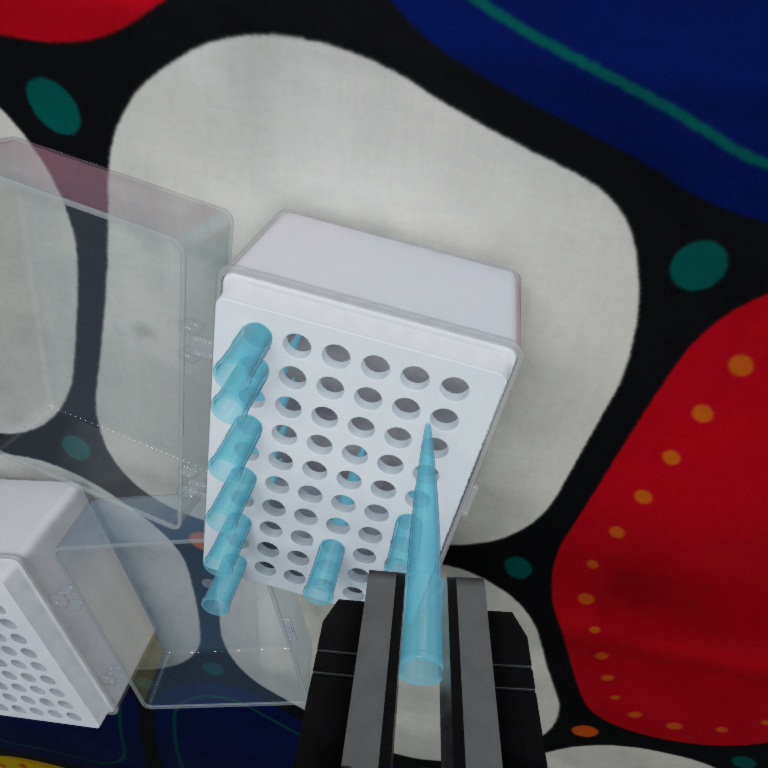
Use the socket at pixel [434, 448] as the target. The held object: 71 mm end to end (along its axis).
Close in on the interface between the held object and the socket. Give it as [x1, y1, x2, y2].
[350, 360, 540, 550]
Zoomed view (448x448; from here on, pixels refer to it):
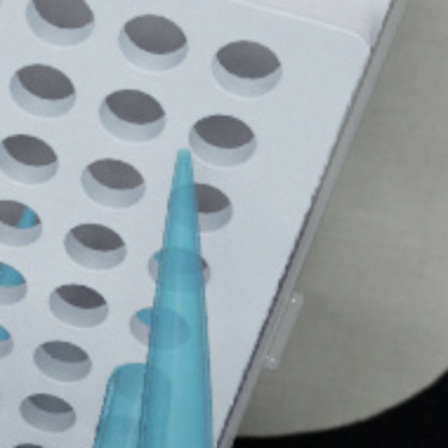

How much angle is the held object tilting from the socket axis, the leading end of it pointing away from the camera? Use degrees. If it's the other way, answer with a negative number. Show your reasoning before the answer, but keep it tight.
Leading end at (184, 153)
30 mm back along its center line: (178, 344)
If it were straight, that would be at (144, 342)
The difference has a component of 4.3 px toward the camera
At about 7.22 px/mm, that's 4.3 / 7.22 = 0.6 mm
Its rear end leans asin(0.6 / 30) = 1° that way, so its leading end points away from the camera
So: +1

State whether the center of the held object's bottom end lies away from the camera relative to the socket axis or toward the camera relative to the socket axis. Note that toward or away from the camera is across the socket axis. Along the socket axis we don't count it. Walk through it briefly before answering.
Leading end at (184, 153), socket at (199, 209)
Gap along the axis ≈ 1.6 mm
Pushed straight in, it lands at (185, 144)
Its miss has a component of 60.9 px toward the camera
Scale that way ≈ 6.64 px/mm
Offset = 60.9 / 6.64 = 9.2 mm
So: Toward

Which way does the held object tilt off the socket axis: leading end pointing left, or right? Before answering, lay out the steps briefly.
Leading end at (184, 153)
30 mm back along its center line: (178, 344)
If it were straight, that would be at (144, 342)
The difference has a component of 33.6 px right
At about 10.3 px/mm, that's 33.6 / 10.3 = 3.3 mm
Its rear end leans asin(3.3 / 30) = 6° that way, so its leading end points left
So: Left
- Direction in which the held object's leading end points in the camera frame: [0.07, -0.57, 0.82]
